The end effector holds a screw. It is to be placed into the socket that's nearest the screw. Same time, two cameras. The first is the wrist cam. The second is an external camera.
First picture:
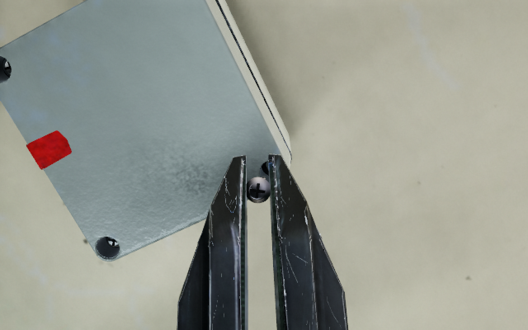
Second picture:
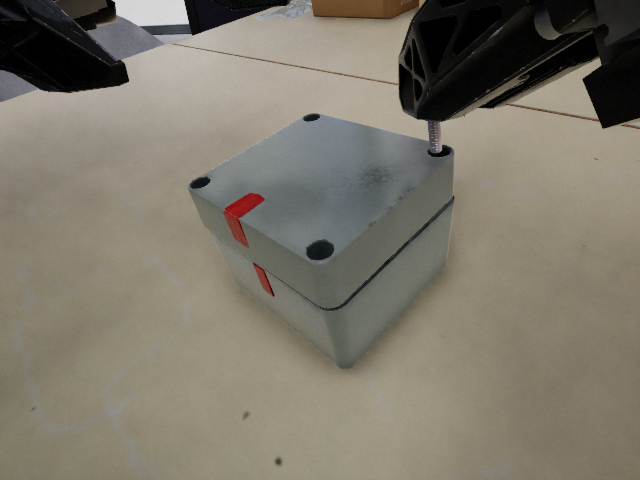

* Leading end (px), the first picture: (261, 183)
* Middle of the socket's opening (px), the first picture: (272, 172)
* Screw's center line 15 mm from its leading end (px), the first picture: (259, 187)
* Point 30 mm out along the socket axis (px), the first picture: (269, 203)
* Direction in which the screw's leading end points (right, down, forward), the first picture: [0.05, -0.04, 1.00]
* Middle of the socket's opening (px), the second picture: (439, 150)
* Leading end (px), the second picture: (436, 151)
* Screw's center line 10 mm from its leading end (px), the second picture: (433, 123)
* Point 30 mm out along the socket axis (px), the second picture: (443, 65)
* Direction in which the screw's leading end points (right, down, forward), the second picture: [0.23, 0.85, 0.48]
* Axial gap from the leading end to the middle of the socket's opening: 2 mm
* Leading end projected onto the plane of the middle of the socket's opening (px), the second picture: (436, 157)
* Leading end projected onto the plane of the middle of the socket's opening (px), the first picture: (262, 181)

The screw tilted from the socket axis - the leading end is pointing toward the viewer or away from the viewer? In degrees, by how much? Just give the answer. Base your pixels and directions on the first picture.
Away, 13°

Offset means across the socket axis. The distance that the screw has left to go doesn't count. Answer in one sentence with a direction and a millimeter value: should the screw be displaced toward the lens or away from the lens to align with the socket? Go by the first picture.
It should be displaced 4 mm toward the lens.

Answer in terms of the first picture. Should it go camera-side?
Yes.

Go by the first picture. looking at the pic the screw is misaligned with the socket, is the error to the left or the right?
to the left

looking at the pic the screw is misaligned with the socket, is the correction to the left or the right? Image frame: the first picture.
to the right

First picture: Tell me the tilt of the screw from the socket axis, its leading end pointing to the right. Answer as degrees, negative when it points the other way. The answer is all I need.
2

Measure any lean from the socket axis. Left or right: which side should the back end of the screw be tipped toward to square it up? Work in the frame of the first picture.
Right

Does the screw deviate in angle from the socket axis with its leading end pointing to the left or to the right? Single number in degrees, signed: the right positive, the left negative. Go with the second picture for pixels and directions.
7

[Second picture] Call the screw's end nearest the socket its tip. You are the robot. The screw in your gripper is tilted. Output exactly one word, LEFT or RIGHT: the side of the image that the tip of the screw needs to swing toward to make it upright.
LEFT

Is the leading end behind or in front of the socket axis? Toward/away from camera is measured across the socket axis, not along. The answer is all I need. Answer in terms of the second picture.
In front

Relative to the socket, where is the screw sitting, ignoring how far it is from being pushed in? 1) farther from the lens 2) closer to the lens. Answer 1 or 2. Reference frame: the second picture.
2
